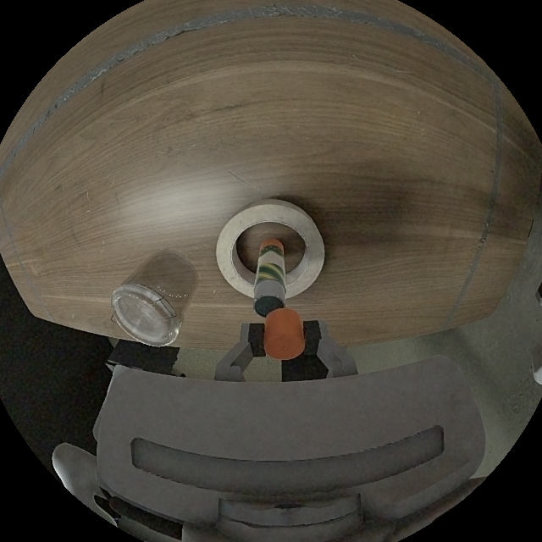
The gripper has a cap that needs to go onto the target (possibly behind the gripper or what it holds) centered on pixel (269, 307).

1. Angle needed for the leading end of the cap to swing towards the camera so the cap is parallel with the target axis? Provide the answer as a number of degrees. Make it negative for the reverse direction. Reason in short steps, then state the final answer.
Leading end at (283, 322)
20 mm back along its center line: (283, 343)
If it were straight, that would be at (283, 344)
The difference has a component of 1.7 px nearer to the camera
At about 0.93 px/mm, that's 1.7 / 0.93 = 1.8 mm
Its back end leans asin(1.8 / 20) = 5° that way, so its leading end points further from the camera
Answer: 5

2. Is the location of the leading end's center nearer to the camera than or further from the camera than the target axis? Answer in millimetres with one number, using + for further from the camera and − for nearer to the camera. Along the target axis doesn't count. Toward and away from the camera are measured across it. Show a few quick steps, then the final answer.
Leading end at (283, 322), target at (269, 307)
Gap along the axis ≈ 11.2 mm
Pushed straight on, it lands at (282, 312)
Its miss has a component of 4.6 px further from the camera
Scale that way ≈ 0.97 px/mm
Offset = 4.6 / 0.97 = 4.7 mm
Answer: 4.7

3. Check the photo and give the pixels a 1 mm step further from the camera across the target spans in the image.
1.0

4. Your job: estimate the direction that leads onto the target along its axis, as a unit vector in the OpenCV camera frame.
[0.02, -0.53, 0.85]

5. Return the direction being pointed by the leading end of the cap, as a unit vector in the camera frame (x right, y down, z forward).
[0.02, -0.45, 0.89]

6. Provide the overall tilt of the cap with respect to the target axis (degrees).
5°
